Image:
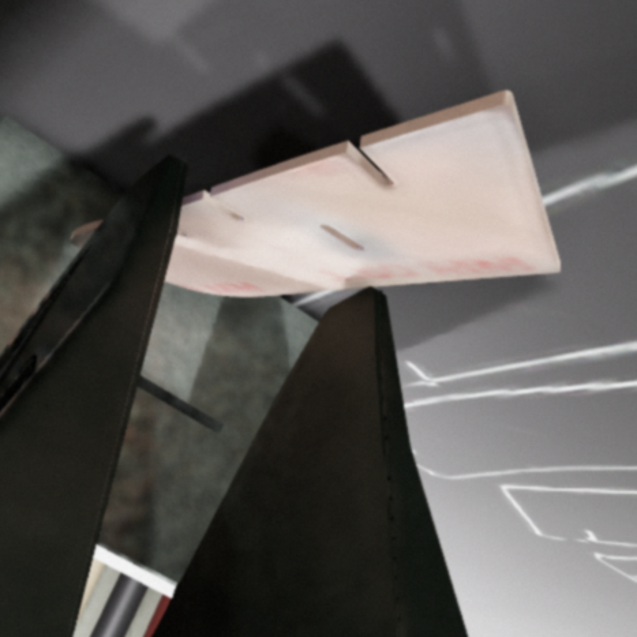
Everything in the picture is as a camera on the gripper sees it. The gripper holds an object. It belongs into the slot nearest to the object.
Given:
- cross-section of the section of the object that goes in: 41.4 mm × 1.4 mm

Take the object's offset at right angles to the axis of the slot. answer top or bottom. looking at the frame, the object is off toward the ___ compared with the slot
top

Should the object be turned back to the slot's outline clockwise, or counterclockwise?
clockwise

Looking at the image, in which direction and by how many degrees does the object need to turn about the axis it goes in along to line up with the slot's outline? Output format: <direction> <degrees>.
clockwise 14

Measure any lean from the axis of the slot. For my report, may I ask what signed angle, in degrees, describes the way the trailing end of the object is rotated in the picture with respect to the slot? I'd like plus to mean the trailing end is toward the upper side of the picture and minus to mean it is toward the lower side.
-4°

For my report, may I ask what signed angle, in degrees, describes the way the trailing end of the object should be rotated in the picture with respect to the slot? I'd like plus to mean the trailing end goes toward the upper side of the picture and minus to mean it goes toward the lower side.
+4°

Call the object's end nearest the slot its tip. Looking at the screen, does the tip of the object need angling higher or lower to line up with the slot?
Lower
